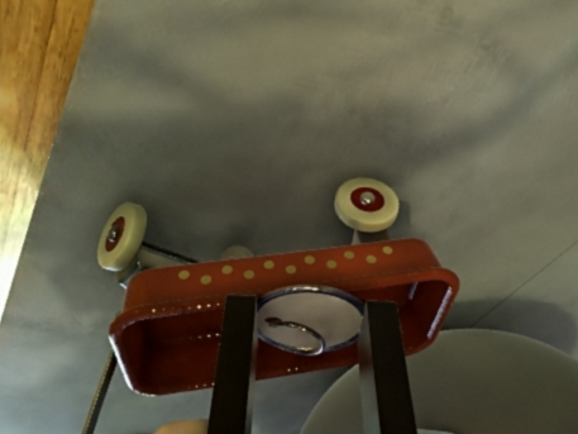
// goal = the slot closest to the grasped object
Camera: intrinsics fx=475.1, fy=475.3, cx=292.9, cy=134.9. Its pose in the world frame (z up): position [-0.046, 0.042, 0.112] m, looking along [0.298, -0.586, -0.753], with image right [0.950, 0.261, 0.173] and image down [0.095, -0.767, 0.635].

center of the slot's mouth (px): (293, 339)
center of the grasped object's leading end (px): (305, 314)
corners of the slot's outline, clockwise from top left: (114, 323), (458, 277), (424, 350), (141, 395)
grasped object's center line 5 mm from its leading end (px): (305, 333)
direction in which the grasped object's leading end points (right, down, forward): [0.02, -0.64, 0.76]
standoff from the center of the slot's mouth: 7.7 mm
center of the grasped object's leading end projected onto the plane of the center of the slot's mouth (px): (300, 288)

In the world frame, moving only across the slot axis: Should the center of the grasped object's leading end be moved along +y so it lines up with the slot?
no

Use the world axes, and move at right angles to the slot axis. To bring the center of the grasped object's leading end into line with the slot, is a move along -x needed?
no

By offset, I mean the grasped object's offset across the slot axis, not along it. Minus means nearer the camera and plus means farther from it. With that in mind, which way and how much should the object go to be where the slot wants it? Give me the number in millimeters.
+26.8 mm

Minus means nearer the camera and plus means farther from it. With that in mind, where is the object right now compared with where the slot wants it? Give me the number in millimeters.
-26.8 mm

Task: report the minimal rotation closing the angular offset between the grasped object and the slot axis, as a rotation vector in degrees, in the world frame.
[-3, 10, 0]

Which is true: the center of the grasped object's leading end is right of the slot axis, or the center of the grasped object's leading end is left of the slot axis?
right

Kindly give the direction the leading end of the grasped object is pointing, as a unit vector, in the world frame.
[0.18, 0.05, -0.98]

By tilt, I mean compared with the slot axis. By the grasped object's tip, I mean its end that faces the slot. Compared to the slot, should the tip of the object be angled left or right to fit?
Left.
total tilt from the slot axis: 11°
